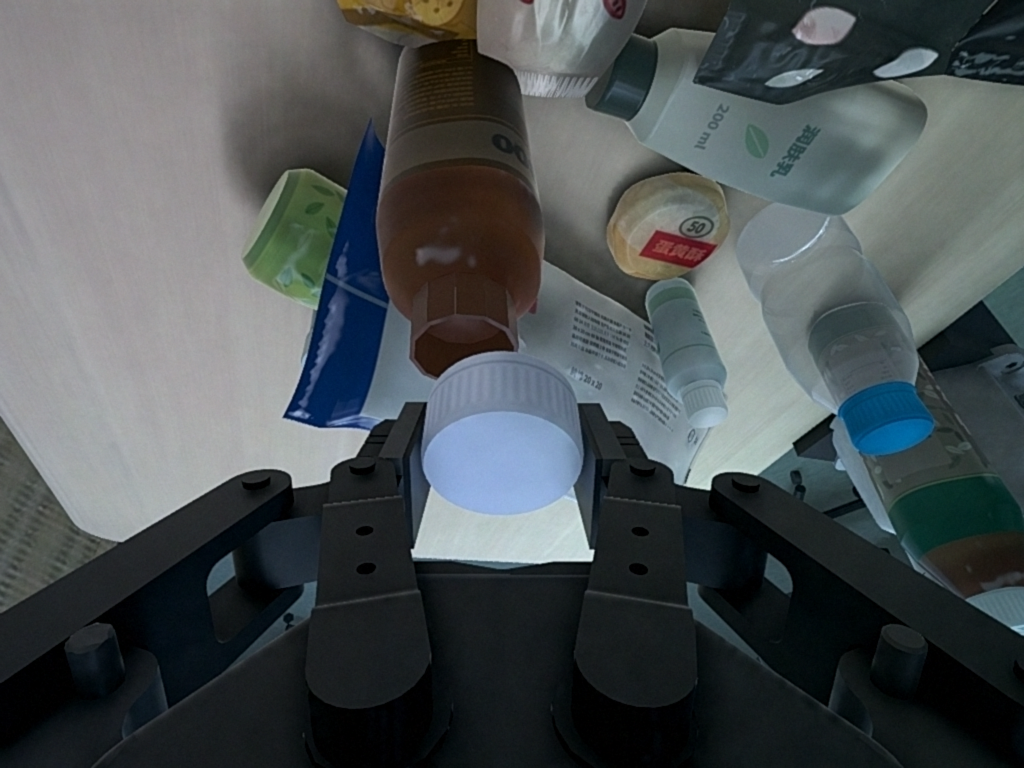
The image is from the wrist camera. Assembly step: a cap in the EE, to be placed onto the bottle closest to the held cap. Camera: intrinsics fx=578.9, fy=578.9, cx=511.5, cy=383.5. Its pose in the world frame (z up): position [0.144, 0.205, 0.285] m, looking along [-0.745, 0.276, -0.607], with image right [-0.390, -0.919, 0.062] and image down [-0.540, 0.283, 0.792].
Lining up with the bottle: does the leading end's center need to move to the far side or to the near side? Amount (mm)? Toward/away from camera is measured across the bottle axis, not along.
9.0 mm to the far side
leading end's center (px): [502, 406]
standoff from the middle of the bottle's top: 26.9 mm
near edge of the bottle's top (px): [461, 314]

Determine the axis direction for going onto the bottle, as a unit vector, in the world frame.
[0.00, 0.00, -1.00]
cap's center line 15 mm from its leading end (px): [502, 449]

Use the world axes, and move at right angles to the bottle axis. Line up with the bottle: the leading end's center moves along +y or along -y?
+y
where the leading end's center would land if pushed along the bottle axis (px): [497, 331]
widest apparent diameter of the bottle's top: 109 px
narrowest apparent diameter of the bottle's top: 71 px

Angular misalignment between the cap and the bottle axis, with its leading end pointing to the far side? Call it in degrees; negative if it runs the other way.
11

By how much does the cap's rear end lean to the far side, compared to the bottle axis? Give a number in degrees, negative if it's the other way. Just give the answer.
-11
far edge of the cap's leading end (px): [502, 456]
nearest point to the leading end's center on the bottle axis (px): [465, 427]
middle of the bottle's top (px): [464, 352]
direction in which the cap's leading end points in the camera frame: [-0.01, -0.66, 0.75]

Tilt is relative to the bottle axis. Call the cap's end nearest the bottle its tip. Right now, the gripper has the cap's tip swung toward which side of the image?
Right

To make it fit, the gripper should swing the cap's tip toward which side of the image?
Left

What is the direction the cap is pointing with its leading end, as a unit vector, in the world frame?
[-0.20, 0.03, -0.98]
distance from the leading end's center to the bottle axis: 13.6 mm
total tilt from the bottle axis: 12°
